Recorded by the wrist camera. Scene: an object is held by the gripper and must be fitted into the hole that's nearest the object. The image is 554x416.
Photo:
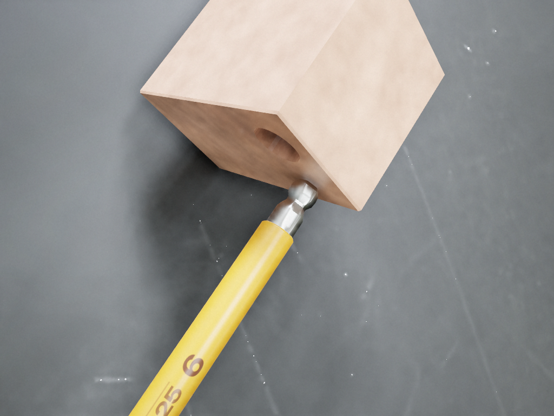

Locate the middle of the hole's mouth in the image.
[277, 145]

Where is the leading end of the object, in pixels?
[308, 185]

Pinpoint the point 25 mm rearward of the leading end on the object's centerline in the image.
[240, 285]

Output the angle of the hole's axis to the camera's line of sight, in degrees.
72

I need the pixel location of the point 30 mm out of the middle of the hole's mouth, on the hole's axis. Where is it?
[187, 276]

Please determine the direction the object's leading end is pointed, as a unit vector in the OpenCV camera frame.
[0.55, -0.80, 0.25]

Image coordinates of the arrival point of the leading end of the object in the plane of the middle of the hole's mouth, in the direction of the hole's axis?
[310, 182]

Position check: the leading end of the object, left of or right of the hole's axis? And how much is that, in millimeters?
9.7 mm right

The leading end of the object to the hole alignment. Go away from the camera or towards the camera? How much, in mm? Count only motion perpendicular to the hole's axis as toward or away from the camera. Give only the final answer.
8.2 mm towards

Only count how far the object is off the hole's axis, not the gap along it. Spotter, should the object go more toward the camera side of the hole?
Yes

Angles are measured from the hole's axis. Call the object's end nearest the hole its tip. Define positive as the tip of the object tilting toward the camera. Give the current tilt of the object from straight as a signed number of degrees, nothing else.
-2

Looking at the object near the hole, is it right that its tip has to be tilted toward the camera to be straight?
Yes

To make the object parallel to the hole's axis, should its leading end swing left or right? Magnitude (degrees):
1 degree left

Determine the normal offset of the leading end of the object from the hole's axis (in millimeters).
12.7
